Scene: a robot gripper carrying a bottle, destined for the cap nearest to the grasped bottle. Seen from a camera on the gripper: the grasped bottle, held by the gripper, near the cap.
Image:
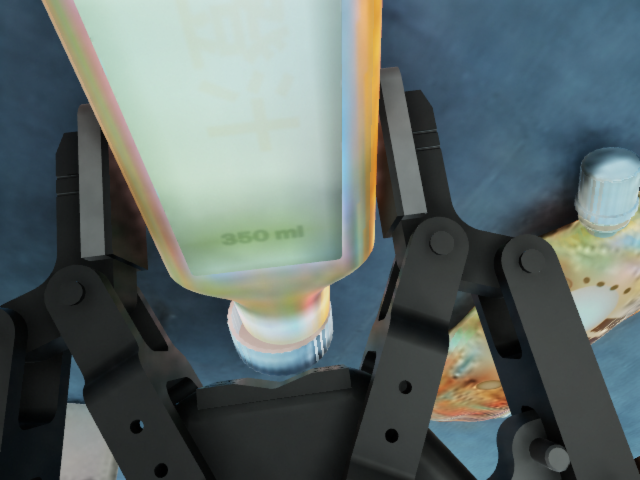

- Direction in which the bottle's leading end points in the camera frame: [0.06, 0.68, 0.73]

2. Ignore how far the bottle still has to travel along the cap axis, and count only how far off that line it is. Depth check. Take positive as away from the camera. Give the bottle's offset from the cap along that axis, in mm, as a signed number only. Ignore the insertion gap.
-5.5
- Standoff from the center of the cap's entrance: 8.1 mm

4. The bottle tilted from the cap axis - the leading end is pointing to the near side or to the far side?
Far side

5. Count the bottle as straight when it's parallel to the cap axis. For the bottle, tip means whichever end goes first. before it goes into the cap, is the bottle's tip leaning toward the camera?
no
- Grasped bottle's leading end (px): [284, 305]
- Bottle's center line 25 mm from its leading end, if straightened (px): [275, 257]
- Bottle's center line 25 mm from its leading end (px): [276, 261]
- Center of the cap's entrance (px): [279, 309]
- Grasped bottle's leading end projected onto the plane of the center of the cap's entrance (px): [287, 318]
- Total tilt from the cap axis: 4°
